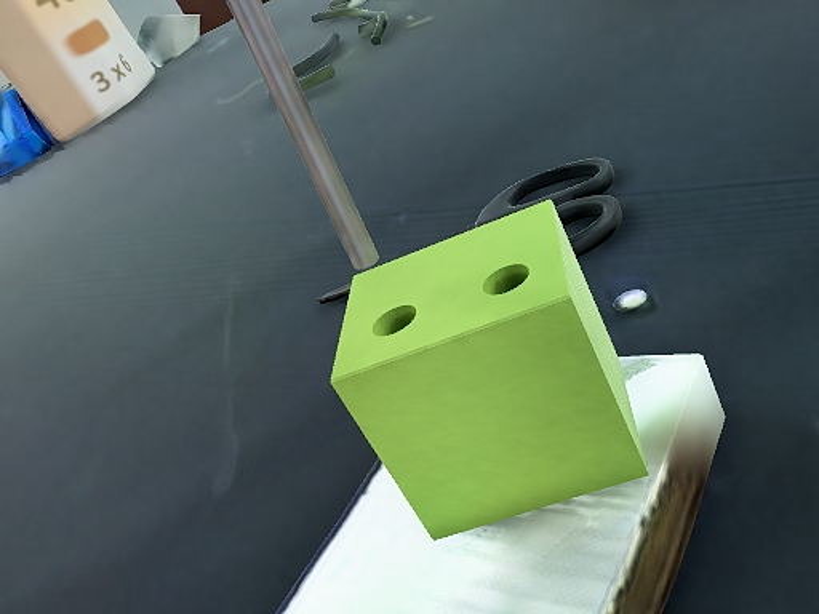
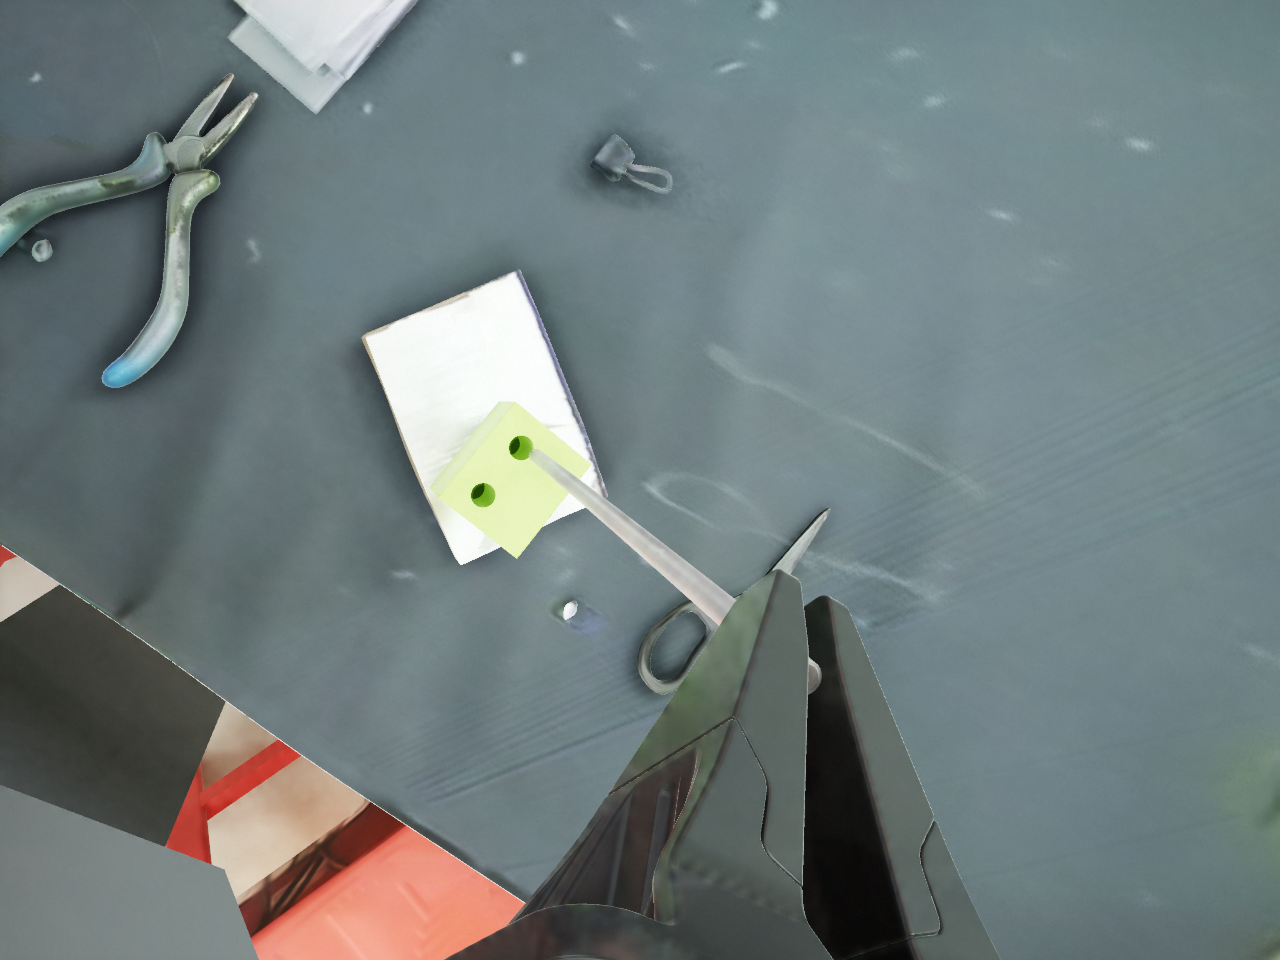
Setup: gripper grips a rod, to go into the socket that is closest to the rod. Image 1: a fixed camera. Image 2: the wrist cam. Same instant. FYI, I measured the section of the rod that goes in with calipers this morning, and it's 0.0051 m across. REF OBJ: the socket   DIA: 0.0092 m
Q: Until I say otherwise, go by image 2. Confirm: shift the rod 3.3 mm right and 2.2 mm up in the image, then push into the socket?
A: No. That move goes the wrong way. Swing the rod's tail end 4 deg up in the image, pivoting on its leading end. Move the rod 3.3 mm left and 2.2 mm up in the image. Then slide it straight in.
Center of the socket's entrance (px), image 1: [394, 320]
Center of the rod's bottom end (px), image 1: [366, 262]
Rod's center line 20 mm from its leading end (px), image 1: [321, 165]
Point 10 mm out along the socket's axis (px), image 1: [369, 278]
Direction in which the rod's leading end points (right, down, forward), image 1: [0.36, 0.81, 0.46]
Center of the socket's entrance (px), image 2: [521, 447]
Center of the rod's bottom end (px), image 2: [535, 455]
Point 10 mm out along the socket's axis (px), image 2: [525, 449]
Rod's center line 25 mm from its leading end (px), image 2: [547, 465]
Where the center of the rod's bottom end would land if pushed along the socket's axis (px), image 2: [530, 453]
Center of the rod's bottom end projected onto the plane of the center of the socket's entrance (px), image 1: [393, 309]
